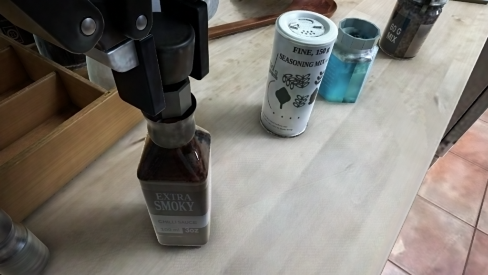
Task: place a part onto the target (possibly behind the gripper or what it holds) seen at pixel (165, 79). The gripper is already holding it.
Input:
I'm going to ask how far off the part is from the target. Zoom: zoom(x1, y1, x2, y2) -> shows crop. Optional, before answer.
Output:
zoom(100, 0, 220, 120)
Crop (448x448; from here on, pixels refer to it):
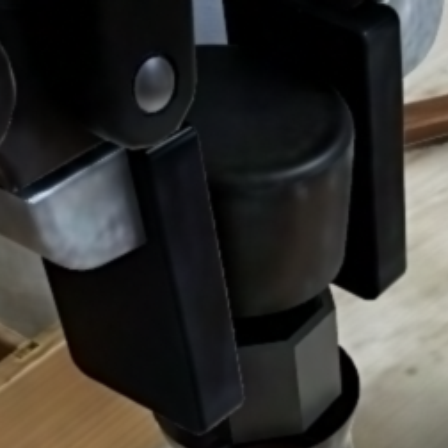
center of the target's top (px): [243, 296]
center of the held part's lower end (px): [233, 242]
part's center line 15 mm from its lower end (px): [227, 134]
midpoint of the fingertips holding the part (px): [254, 322]
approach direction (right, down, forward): [-0.08, 0.65, 0.76]
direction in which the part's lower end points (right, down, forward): [-0.16, 0.62, 0.77]
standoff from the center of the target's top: 3.4 mm
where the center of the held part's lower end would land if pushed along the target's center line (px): [236, 265]

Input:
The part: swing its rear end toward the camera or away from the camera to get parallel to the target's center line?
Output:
away

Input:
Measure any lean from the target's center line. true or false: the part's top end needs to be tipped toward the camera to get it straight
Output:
false

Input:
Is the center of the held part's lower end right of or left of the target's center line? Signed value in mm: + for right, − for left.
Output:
-0.3

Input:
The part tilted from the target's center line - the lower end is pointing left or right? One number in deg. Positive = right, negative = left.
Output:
-4

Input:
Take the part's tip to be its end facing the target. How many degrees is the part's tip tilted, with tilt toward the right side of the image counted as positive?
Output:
-4°

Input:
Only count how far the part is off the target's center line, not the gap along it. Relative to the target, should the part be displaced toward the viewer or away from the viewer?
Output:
Toward the viewer

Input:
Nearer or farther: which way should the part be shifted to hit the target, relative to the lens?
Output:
Nearer
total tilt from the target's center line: 5°
